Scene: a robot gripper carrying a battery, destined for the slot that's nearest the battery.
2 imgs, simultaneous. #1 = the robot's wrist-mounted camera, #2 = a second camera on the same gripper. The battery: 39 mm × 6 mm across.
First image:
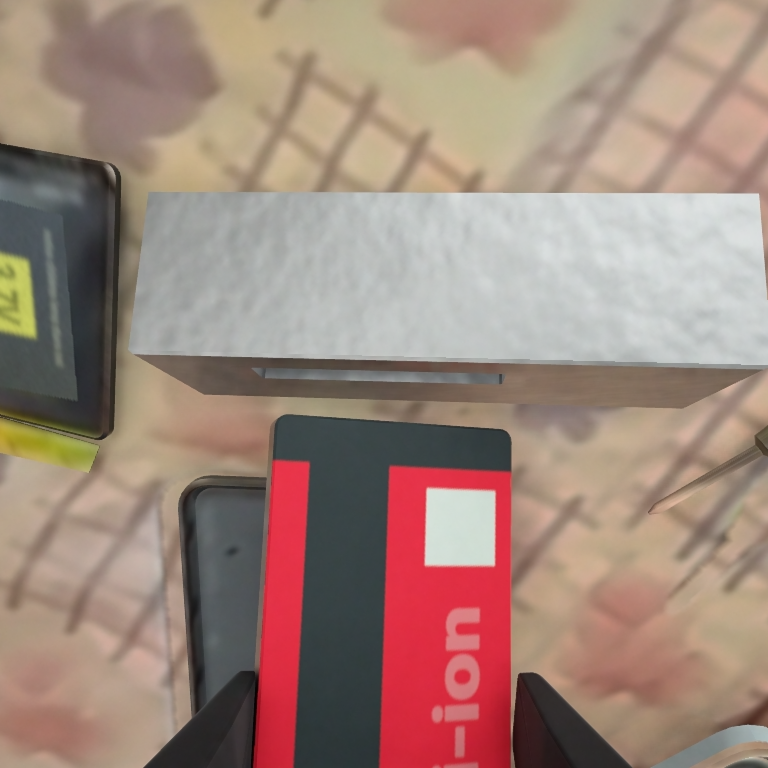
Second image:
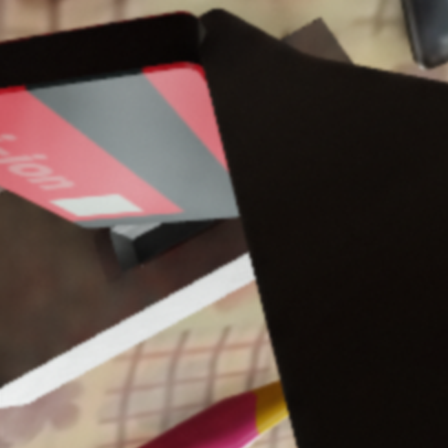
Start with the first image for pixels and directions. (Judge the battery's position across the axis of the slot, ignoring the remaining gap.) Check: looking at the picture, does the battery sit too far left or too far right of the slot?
Too far right
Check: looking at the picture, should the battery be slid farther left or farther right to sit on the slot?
Farther left
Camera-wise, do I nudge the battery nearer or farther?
farther
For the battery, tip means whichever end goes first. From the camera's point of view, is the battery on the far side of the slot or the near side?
The near side
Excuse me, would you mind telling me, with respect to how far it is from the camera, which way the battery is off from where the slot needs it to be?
Too near the camera
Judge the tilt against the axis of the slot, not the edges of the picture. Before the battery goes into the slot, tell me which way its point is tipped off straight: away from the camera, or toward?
Toward
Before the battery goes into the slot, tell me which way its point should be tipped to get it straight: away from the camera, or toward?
Away
